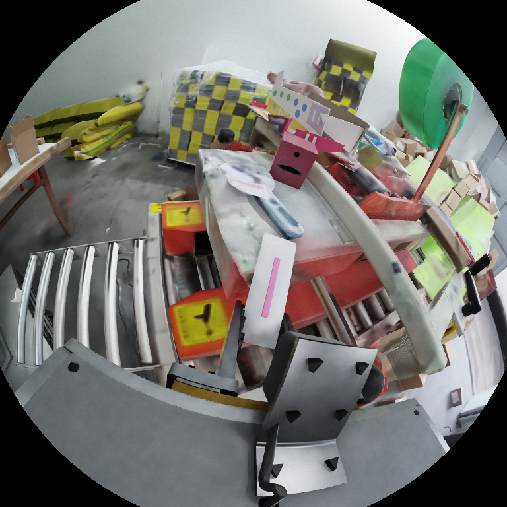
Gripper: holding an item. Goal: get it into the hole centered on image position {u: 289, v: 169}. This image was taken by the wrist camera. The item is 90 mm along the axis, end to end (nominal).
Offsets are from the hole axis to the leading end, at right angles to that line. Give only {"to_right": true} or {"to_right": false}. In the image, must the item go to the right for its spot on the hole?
{"to_right": true}
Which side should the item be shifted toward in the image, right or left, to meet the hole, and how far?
Right, 2.8 mm
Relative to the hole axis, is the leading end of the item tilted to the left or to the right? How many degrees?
right, 4°
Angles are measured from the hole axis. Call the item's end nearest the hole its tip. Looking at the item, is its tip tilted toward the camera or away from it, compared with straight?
toward
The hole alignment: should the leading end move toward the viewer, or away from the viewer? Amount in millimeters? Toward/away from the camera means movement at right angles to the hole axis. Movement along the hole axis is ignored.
toward, 14.4 mm
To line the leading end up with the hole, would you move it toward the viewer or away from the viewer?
toward
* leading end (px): (281, 237)
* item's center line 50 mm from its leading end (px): (268, 293)
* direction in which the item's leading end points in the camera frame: [0.24, -0.87, 0.43]
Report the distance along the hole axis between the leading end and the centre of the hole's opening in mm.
Hard to tell from this far: about 97 to 123 mm. A closer look would settle it.
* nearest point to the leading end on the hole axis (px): (285, 225)
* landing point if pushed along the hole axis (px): (287, 178)
